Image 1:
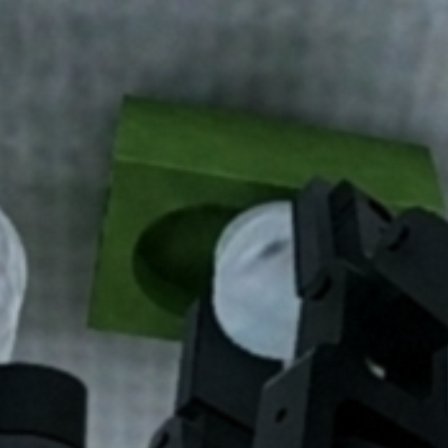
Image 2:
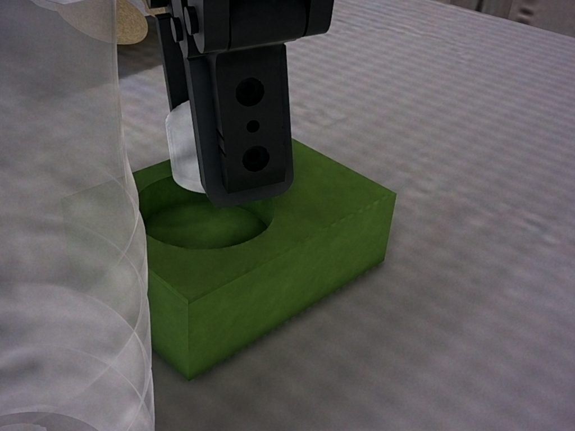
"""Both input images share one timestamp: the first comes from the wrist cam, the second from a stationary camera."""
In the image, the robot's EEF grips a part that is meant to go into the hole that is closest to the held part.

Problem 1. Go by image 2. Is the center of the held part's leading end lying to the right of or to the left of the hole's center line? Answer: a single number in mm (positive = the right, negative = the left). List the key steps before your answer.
Leading end at (229, 166), hole at (204, 207)
Gap along the axis ≈ 3.2 mm
Pushed straight in, it lands at (229, 177)
Its miss has a component of 24.6 px to the right
Scale that way ≈ 3.8 px/mm
Offset = 24.6 / 3.8 = 6.5 mm
So: 6.5

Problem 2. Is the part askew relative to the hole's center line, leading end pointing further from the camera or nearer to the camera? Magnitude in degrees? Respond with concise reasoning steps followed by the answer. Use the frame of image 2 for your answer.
If it were straight, the part would be seen about 60° from end-on
It's seen about 64° from end-on
Its back end leans 64 - 60 = 4° further from the camera, so its leading end points nearer to the camera
So: Nearer, 4°

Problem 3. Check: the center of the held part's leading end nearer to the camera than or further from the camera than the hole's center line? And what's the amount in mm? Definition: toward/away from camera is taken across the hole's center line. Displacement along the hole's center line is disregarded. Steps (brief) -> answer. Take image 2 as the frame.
Image 2: leading end at (229, 166), hole at (204, 207)
Image 1: leading end at (285, 261), hole at (212, 266)
Let g be the gap along the axis, d the offset away from image 2's camera, and s the offset to the right in image 2
s ≈ 6.5 mm
In image 2 it looks 11.0 mm out along the axis: 0.84 g + 0.55 d - 0.01 s = 11.0
In image 1 it looks -1.3 mm out along the axis: 0.68 g - 0.47 d + 0.57 s = -1.3
Solving: g = 3.2 mm, d = 15.3 mm
So: Further, 15.3 mm
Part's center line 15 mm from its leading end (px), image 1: (287, 301)
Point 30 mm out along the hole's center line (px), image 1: (210, 366)
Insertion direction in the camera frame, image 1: [0.01, -0.64, 0.76]
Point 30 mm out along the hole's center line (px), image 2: (204, 98)
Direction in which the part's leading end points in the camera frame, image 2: [0.07, 0.86, 0.50]
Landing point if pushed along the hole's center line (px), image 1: (285, 251)

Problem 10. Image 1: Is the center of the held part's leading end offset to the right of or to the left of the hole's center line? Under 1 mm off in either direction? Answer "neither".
Right

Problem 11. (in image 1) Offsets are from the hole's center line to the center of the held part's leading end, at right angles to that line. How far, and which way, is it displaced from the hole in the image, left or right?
16.2 mm right
